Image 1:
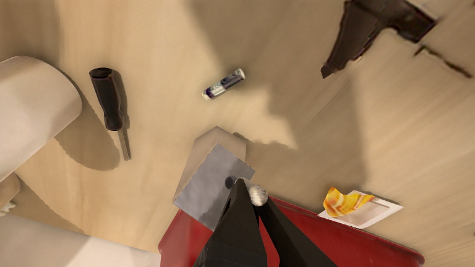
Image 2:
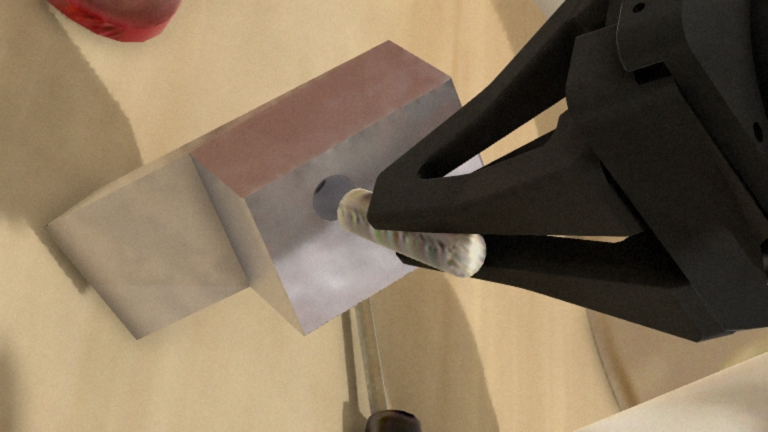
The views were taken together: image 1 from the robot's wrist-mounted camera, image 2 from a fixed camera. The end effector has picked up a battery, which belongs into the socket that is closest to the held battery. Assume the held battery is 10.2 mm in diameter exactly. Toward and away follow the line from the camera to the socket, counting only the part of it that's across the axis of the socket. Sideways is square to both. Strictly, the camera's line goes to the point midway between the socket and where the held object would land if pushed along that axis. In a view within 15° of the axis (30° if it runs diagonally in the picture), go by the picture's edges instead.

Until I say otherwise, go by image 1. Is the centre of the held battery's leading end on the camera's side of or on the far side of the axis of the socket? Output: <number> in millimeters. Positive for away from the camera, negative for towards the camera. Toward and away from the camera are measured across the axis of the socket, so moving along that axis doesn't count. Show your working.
Image 1: leading end at (241, 183), socket at (231, 182)
Image 2: leading end at (352, 209), socket at (334, 197)
Let g be the gap along the axis, d the offset away from image 1's camera, and s the offset downward in image 1
s ≈ 1.0 mm
In image 1 it looks 6.9 mm out along the axis: 0.26 g + 0.97 d - 0.01 s = 6.9
In image 2 it looks 4.8 mm out along the axis: 0.53 g - 0.84 d - 0.14 s = 4.8
Solving: g = 14.5 mm, d = 3.2 mm
So: 3.2
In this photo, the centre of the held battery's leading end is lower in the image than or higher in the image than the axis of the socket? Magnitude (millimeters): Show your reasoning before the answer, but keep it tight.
Leading end at (241, 183), socket at (231, 182)
Gap along the axis ≈ 14.5 mm
Pushed straight in, it lands at (235, 183)
Its miss has a component of 1.3 px down in the image
Scale that way ≈ 1.27 px/mm
Offset = 1.3 / 1.27 = 1.0 mm
So: Lower, 1.0 mm
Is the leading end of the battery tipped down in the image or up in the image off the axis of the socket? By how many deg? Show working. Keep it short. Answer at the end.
Leading end at (241, 183)
30 mm back along its center line: (252, 191)
If it were straight, that would be at (255, 183)
The difference has a component of 7.8 px down in the image
At about 1.69 px/mm, that's 7.8 / 1.69 = 4.6 mm
Its rear end leans asin(4.6 / 30) = 9° that way, so its leading end points up in the image
So: Up, 9 degrees
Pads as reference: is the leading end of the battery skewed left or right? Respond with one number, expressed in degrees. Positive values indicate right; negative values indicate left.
0
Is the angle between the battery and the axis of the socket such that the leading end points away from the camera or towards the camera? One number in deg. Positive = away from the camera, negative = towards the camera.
4
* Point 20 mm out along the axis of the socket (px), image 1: (238, 182)
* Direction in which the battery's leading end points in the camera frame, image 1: [-0.21, 0.07, 0.98]
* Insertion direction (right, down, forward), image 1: [-0.28, 0.22, 0.93]
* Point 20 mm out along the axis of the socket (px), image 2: (372, 226)
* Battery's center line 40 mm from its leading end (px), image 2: (457, 250)
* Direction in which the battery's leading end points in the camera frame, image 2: [-0.56, -0.22, 0.80]
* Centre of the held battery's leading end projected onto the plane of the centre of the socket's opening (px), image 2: (326, 188)
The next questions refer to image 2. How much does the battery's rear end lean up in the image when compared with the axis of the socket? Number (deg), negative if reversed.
9
